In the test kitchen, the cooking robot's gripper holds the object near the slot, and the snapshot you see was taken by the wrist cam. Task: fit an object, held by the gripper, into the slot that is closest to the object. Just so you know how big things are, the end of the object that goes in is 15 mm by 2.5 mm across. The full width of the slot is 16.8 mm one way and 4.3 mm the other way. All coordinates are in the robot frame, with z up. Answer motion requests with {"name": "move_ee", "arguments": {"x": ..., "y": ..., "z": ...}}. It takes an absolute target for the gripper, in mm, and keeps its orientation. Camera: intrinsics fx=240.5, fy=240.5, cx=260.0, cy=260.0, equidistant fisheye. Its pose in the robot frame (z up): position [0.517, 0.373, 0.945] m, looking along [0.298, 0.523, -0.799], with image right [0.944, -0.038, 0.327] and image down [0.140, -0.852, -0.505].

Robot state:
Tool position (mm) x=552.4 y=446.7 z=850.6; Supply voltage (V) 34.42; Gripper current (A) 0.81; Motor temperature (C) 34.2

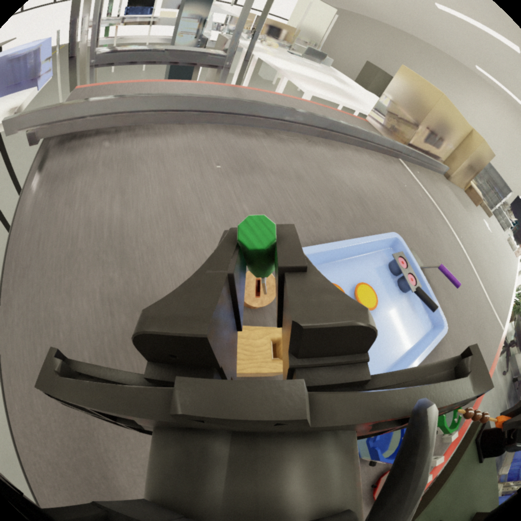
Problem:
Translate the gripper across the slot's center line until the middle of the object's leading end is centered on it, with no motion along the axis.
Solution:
{"name": "move_ee", "arguments": {"x": 545.7, "y": 443.3, "z": 845.7}}
